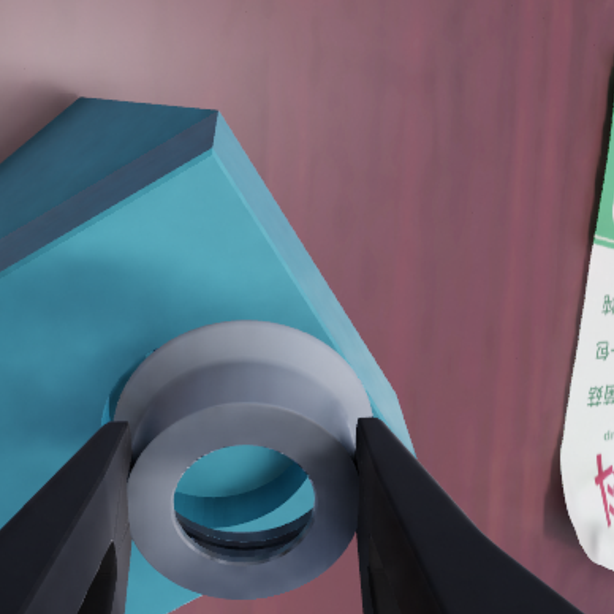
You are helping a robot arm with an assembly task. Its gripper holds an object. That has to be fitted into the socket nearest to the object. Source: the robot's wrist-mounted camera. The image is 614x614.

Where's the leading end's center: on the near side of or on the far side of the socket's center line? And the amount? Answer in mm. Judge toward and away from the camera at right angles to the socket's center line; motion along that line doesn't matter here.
19.0 mm to the near side

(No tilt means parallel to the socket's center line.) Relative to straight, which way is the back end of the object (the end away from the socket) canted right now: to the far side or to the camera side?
Far side

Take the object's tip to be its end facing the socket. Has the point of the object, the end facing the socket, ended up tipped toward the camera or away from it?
Toward the camera
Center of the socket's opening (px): (211, 435)
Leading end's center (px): (244, 434)
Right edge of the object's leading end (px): (372, 437)
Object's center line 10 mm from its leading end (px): (244, 480)
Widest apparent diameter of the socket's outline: 220 px
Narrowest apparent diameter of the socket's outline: 191 px
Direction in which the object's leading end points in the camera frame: [-0.05, -0.31, 0.95]

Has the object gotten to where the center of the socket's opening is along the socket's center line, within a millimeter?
No
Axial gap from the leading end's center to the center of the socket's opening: 28.1 mm
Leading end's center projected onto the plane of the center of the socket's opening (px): (244, 343)
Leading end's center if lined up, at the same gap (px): (203, 542)
